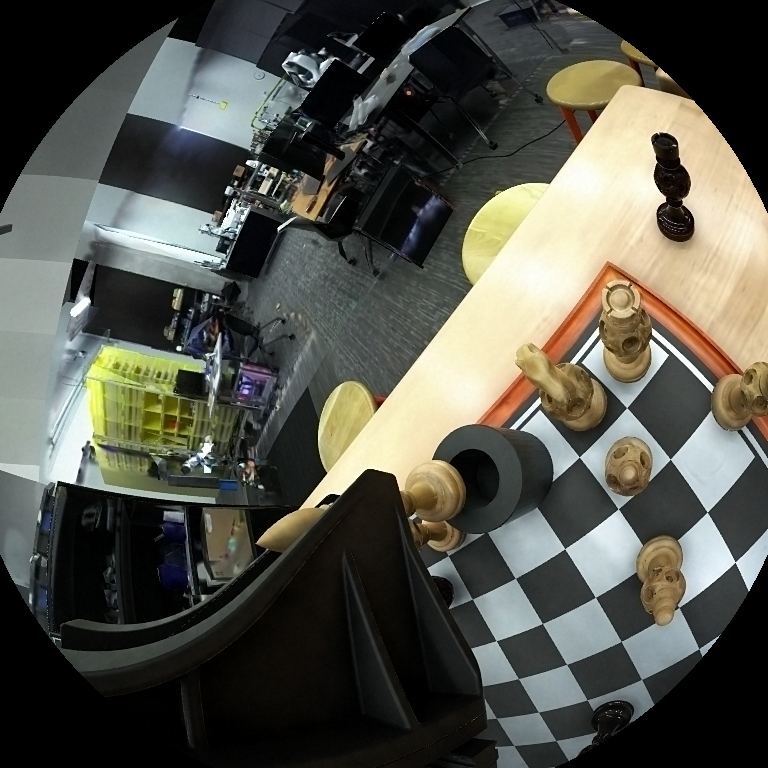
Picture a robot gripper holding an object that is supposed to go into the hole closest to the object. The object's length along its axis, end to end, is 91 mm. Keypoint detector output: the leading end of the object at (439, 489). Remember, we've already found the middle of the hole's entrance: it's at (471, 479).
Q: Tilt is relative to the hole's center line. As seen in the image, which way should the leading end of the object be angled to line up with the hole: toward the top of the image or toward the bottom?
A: bottom
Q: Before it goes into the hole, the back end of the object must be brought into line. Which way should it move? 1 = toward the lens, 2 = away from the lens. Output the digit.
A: 2
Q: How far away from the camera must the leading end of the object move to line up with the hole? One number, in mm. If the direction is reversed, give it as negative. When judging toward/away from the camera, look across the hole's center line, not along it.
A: -10.2
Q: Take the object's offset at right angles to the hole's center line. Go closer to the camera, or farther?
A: Closer.
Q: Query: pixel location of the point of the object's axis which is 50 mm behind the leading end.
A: (361, 519)
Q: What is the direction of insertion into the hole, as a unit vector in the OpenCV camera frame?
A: [0.75, 0.19, 0.63]
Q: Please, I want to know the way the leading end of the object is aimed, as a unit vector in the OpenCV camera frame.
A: [0.69, 0.06, 0.72]
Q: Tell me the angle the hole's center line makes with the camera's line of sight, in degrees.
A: 32°
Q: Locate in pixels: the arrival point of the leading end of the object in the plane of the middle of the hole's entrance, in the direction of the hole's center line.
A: (455, 487)
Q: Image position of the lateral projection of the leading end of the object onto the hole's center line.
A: (456, 481)
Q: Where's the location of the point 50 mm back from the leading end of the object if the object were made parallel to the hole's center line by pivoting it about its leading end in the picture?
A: (354, 498)
